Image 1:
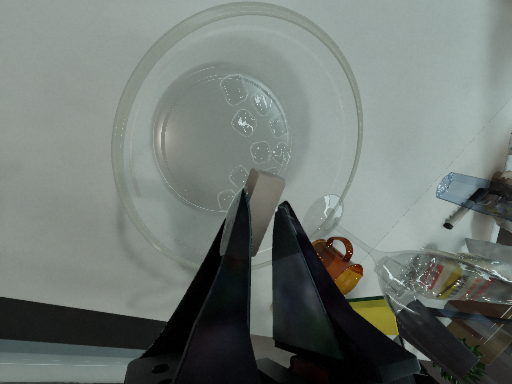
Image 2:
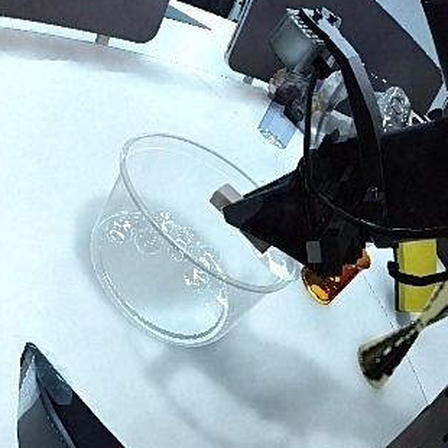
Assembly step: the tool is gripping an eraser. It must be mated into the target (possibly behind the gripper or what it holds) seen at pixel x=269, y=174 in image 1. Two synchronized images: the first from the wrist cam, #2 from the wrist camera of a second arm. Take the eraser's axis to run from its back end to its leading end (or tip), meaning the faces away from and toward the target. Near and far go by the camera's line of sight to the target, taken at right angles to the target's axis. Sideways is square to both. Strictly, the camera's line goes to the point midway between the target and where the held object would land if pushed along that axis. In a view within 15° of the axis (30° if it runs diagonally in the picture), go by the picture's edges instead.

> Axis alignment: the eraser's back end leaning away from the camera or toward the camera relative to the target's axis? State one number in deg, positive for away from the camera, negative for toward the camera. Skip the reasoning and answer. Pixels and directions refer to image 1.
-4
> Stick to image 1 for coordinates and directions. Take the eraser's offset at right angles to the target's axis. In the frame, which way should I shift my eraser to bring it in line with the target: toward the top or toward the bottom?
top
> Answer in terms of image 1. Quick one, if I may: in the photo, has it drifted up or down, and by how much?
Down, 23.9 mm
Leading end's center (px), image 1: (251, 210)
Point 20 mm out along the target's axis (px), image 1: (287, 186)
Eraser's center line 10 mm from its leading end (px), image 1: (256, 219)
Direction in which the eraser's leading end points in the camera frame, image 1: [-0.34, -0.36, 0.87]
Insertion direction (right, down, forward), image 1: [-0.40, -0.39, 0.83]
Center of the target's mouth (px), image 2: (216, 199)
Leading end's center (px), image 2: (241, 222)
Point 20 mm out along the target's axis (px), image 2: (231, 177)
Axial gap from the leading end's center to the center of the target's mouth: 3.0 mm
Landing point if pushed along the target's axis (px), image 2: (238, 225)
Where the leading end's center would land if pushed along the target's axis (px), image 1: (249, 208)
